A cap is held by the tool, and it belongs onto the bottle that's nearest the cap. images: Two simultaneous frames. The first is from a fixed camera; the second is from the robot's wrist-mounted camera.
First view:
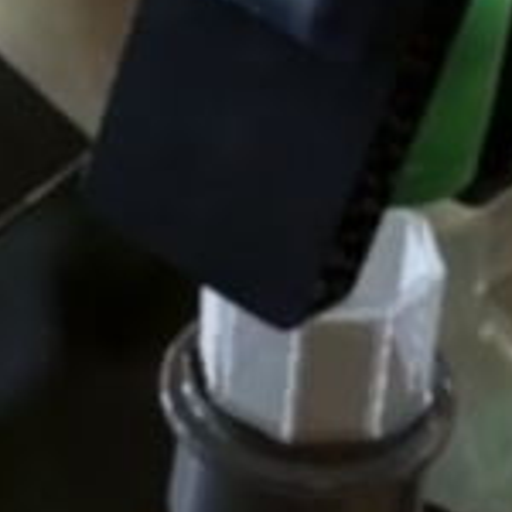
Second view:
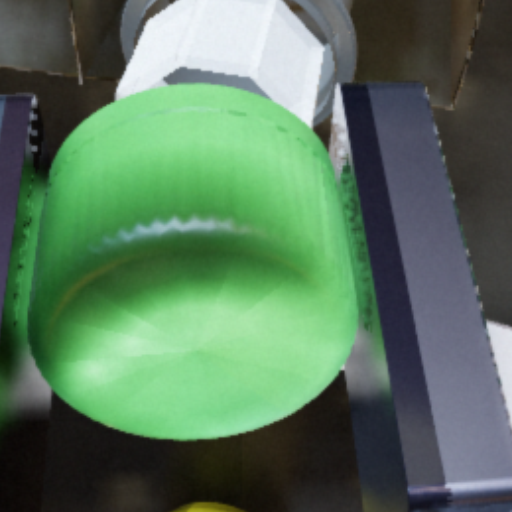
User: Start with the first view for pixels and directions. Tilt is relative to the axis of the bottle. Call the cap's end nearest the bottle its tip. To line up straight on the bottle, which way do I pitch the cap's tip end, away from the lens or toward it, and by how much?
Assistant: Away from the lens, 11°
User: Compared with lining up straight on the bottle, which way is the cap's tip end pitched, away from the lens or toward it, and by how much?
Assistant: Toward the lens, 11°
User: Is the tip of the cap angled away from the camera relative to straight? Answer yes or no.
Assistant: no
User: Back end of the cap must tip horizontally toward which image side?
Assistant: Left
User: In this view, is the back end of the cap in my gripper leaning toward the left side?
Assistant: No
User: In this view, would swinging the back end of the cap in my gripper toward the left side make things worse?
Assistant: No
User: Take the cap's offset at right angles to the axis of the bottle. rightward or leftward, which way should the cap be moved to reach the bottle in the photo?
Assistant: rightward
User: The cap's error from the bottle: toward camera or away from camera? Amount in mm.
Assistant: Away from camera, 1 mm.
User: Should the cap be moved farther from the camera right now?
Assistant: No
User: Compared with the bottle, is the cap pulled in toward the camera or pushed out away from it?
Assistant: Pushed out
